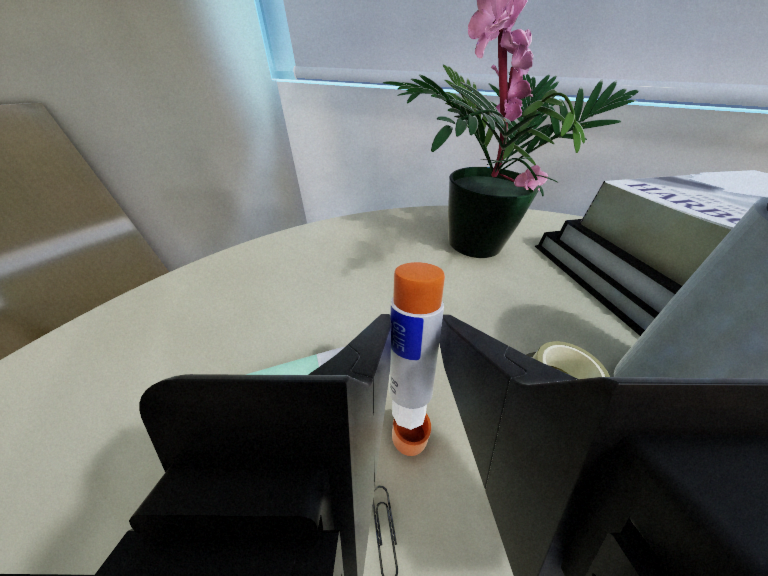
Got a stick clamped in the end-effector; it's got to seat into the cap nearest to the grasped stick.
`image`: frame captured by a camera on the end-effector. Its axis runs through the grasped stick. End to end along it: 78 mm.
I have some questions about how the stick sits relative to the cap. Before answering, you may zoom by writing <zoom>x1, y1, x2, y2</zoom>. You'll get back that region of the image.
<zoom>310, 300, 470, 460</zoom>
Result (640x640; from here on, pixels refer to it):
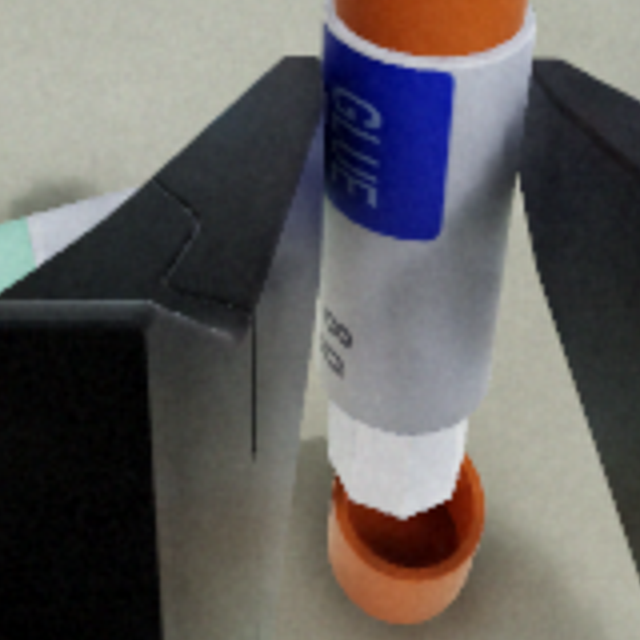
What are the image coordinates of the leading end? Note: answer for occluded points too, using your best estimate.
[395, 454]
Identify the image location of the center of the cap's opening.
[409, 497]
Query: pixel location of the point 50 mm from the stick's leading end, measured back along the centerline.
[419, 131]
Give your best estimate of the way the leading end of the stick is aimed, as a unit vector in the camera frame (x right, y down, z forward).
[0.00, 0.89, 0.46]
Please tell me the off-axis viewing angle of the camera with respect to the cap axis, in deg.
22 degrees
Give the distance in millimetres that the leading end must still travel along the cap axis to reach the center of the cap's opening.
20.5 mm
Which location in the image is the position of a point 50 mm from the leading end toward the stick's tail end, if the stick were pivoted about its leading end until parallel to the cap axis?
[441, 227]
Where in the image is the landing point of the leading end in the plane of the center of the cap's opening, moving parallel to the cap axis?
[383, 517]
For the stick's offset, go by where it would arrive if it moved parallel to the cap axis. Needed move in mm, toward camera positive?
-3.7 mm
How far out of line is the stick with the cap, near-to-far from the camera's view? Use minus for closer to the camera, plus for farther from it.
-3.7 mm
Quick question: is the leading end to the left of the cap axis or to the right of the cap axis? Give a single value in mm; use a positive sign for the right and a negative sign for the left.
-2.8
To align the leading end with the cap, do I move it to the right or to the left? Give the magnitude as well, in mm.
Right, 2.8 mm
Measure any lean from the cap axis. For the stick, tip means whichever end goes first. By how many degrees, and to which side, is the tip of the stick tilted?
5° to the right
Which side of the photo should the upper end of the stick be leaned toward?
The right.
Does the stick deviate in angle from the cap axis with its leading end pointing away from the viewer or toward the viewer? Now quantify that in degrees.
Toward, 14 degrees
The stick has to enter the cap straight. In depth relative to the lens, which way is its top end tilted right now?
Away from the lens
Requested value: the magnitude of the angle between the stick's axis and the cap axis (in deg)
14 degrees
